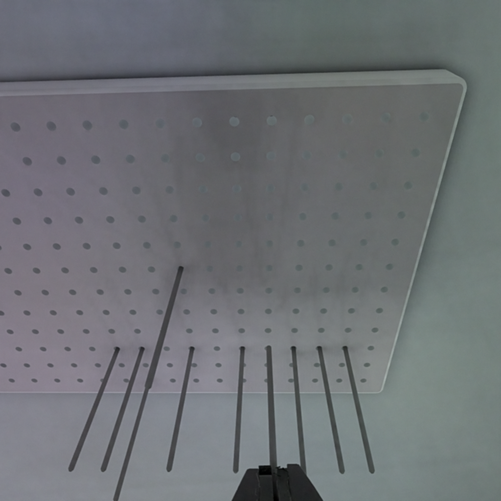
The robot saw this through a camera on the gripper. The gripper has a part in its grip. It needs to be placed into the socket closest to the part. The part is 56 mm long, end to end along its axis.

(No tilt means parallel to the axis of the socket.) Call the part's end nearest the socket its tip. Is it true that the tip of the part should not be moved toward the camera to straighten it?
No

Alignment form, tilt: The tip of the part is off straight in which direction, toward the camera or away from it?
The tip is off straight by 11° away from the camera.

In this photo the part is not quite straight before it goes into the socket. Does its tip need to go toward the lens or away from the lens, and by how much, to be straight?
Toward the lens, 11°
